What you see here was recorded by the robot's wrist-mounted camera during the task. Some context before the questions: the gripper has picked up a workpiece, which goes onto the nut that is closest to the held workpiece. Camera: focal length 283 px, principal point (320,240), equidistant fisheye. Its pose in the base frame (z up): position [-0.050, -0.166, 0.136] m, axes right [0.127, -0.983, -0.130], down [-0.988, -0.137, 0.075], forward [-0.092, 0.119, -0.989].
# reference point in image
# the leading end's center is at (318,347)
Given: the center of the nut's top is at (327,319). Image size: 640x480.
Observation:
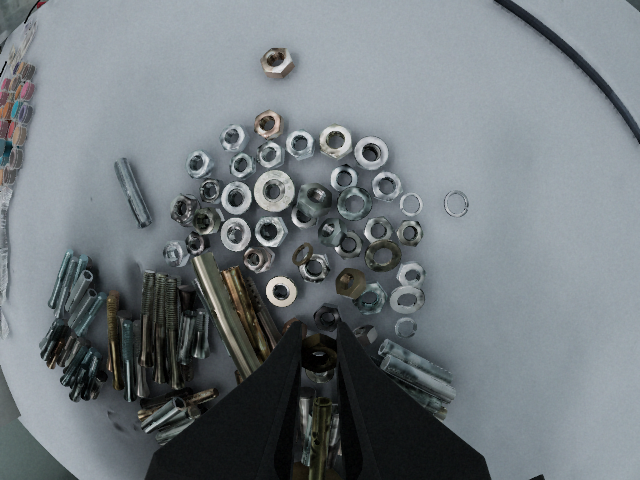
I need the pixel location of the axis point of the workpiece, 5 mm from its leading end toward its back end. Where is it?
(319,356)
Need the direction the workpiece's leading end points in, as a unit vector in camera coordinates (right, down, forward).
[-0.01, -0.34, 0.94]
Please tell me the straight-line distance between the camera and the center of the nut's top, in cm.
13.8 cm
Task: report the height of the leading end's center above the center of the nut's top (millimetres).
24 mm
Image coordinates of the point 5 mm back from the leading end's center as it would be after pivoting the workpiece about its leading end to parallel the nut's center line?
(317,353)
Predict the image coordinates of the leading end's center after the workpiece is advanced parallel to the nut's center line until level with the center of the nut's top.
(325,326)
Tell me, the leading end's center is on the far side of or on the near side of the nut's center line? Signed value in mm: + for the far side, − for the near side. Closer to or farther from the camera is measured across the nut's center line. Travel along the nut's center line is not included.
4
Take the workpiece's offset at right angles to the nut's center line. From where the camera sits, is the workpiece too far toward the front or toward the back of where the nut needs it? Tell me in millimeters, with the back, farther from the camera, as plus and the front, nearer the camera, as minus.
+4 mm
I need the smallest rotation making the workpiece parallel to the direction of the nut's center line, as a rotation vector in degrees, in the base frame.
[-10, 14, 0]
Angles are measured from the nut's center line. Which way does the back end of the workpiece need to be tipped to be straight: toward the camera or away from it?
The back end needs to be tipped toward the camera.
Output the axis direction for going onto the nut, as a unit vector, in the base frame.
[0.00, 0.00, -1.00]
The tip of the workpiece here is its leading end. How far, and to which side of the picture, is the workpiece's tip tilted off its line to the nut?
11.9° to the left
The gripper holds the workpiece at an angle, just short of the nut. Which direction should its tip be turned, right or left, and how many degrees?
Right, 11.9 degrees
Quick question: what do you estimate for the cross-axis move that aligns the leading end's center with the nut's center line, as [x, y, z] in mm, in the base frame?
[3.7, -0.4, 0.0]
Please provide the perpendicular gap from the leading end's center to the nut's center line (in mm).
4 mm
